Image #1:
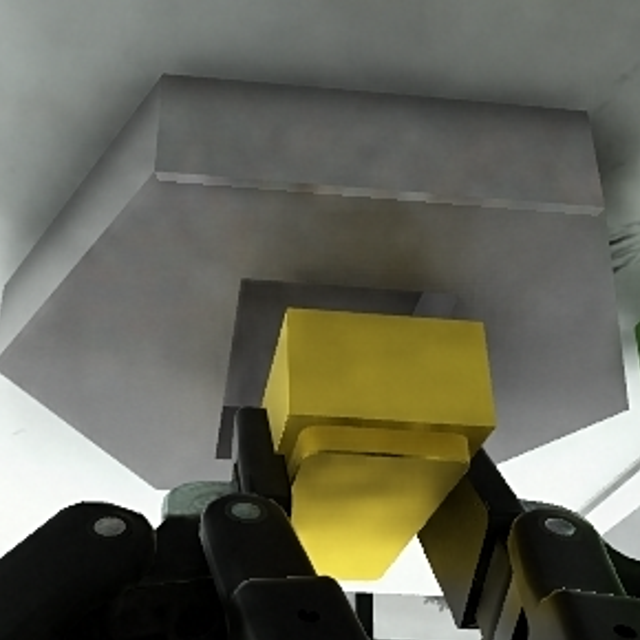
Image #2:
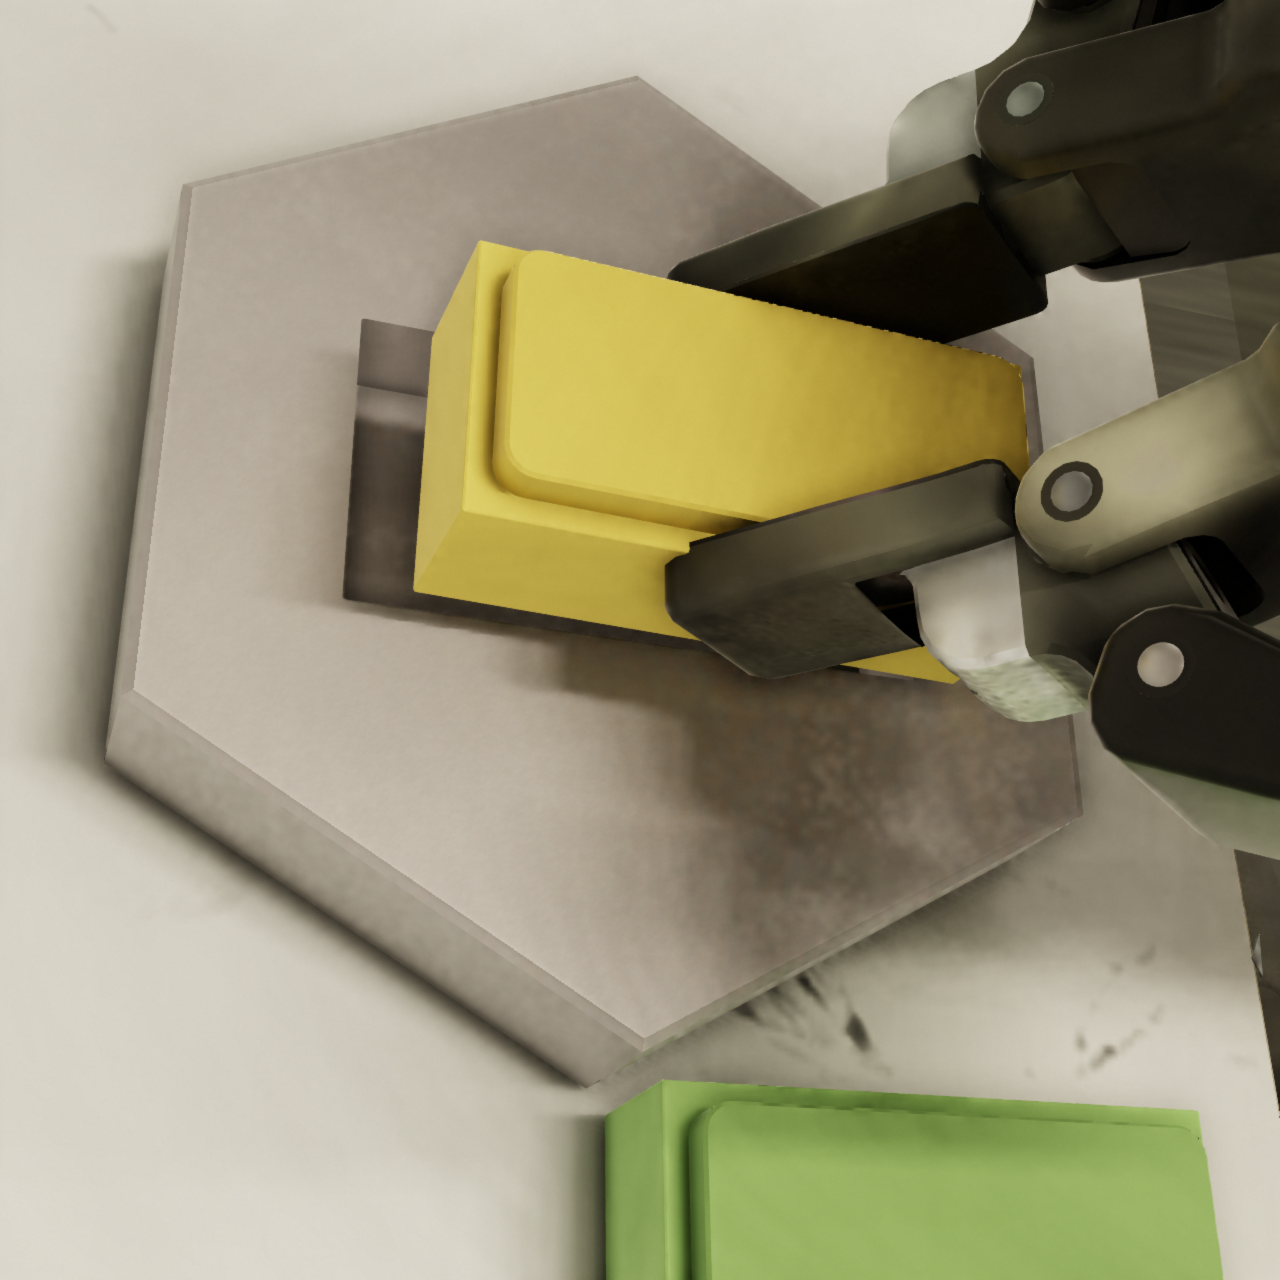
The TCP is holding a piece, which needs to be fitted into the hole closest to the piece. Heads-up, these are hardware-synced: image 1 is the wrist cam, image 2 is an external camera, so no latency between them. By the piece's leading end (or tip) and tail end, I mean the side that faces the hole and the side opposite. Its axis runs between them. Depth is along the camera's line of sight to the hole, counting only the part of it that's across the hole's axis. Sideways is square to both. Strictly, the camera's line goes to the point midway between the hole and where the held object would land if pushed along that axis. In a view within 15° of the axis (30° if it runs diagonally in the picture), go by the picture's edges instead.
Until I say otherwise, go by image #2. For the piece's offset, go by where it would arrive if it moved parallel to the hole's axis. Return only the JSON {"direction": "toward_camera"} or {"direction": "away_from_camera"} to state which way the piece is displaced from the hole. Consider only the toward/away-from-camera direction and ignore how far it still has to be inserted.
{"direction": "toward_camera"}
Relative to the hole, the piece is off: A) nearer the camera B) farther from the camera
A
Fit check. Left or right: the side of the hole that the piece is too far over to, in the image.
Right
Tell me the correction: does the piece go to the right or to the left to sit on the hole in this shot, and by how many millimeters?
To the left, 6 millimeters
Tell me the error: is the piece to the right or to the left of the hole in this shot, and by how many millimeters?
To the right, 6 millimeters
